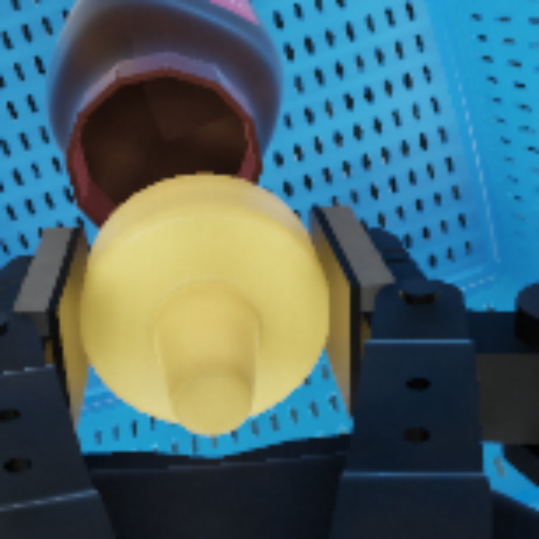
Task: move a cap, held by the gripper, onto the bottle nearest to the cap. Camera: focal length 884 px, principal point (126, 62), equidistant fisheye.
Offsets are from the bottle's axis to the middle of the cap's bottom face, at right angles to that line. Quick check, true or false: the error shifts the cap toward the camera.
False
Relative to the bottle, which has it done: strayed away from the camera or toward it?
away
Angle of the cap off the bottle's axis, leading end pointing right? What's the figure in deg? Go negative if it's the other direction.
0
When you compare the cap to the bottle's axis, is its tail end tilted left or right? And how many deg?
0 deg
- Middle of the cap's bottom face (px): (202, 282)
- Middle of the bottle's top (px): (164, 165)
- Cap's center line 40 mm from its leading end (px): (212, 407)
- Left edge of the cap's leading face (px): (86, 287)
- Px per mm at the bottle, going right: 5.7
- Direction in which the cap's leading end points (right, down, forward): [0.04, -0.20, 0.98]
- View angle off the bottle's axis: 19 deg
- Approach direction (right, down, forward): [0.04, -0.22, 0.98]
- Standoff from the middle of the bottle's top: 7.3 mm
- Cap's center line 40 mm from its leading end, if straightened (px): (213, 411)
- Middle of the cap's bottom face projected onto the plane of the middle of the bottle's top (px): (200, 264)
